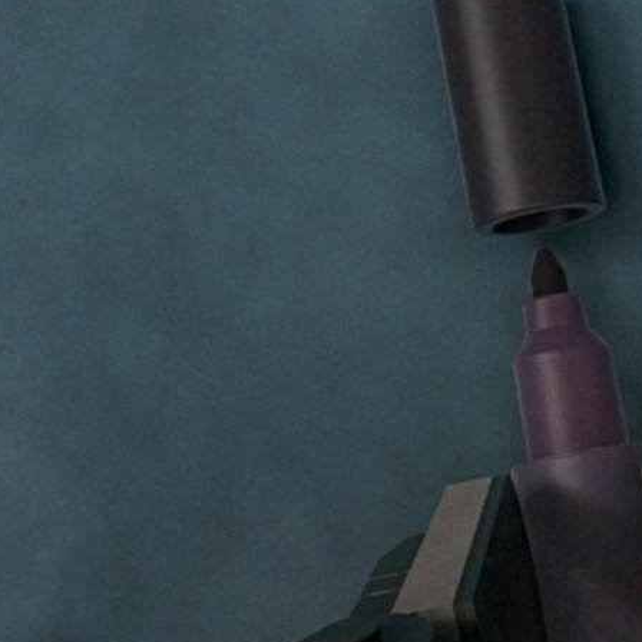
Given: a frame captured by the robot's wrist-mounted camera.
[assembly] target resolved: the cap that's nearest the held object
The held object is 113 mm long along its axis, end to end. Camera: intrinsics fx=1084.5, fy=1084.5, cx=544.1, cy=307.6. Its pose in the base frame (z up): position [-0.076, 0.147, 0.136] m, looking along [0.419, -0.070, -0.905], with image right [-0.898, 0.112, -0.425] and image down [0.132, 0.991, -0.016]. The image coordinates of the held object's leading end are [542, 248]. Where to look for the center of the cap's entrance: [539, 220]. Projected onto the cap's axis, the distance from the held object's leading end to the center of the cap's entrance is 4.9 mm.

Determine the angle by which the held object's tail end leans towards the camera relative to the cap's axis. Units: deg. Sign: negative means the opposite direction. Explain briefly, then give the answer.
If it were straight, the held object would be seen about 81° from end-on
It's seen about 76° from end-on
Its tail end leans 81 - 76 = 5° towards the camera, so its leading end points away from the camera
=> 5
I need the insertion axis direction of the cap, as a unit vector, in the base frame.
[0.08, -1.00, 0.00]
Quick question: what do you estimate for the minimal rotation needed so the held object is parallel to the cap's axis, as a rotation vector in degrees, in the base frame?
[-5, 0, -2]
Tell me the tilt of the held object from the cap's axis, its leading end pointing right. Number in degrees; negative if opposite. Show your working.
Leading end at [542, 248]
30 mm back along its center line: [586, 493]
If it were straight, that would be at [589, 492]
The difference has a component of 2.3 px left
At about 8.45 px/mm, that's 2.3 / 8.45 = 0.3 mm
Its tail end leans asin(0.3 / 30) = 1° that way, so its leading end points right
=> 1
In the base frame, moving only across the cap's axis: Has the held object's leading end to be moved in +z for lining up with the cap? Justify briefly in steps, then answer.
Move right ≈ 0.3 mm, along [-0.91, -0.08, -0.41]
Move away from the camera ≈ 7.8 mm, along [0.40, 0.03, -0.91]
z: 0.3 × -0.41 + 7.8 × -0.91 = -7.2 mm
=> no
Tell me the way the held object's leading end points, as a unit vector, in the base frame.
[0.11, -0.99, -0.08]
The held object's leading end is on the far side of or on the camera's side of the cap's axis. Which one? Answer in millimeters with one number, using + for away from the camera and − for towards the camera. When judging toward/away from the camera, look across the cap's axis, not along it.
-7.8
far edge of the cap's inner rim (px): [541, 229]
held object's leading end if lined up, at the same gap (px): [546, 257]
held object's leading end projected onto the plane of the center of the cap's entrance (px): [534, 210]
